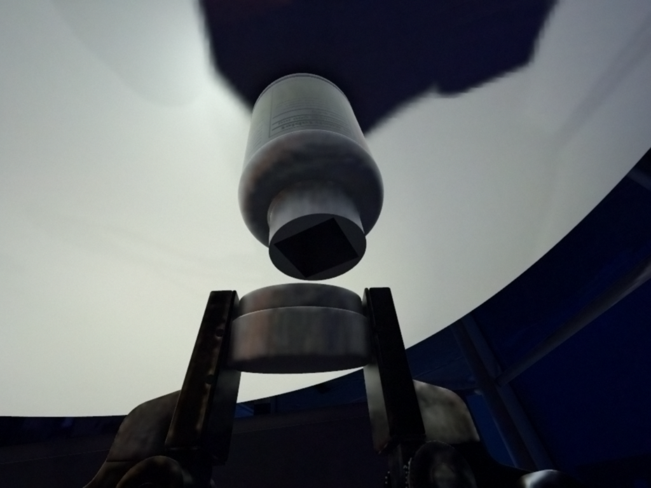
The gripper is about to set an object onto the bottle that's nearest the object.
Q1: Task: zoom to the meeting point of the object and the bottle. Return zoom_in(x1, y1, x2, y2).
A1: zoom_in(170, 180, 410, 420)
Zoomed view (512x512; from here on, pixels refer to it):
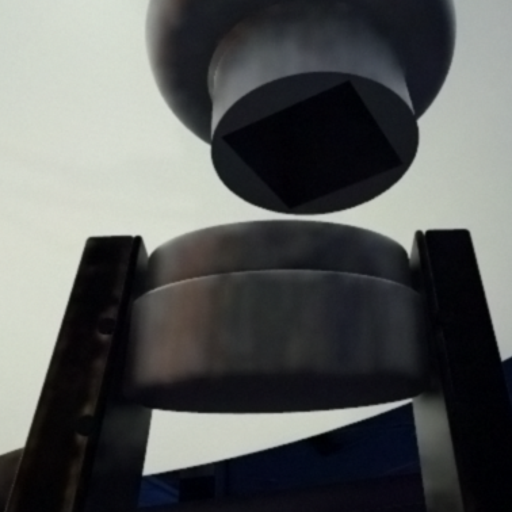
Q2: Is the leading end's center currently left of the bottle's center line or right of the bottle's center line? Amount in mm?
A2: Left, 6.7 mm
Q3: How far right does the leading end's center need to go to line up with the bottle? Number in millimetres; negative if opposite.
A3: 6.7
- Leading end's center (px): [280, 268]
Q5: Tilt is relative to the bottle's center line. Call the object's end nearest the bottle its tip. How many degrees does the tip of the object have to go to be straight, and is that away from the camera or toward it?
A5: 14°, away from the camera
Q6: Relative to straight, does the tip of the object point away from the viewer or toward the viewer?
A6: toward
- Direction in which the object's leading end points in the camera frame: [-0.04, -0.87, 0.50]
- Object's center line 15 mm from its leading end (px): [280, 381]
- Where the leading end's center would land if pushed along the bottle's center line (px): [275, 182]
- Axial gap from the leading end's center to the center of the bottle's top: 16.0 mm
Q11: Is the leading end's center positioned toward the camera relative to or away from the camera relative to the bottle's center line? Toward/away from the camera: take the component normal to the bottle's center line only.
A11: Away
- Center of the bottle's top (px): [316, 151]
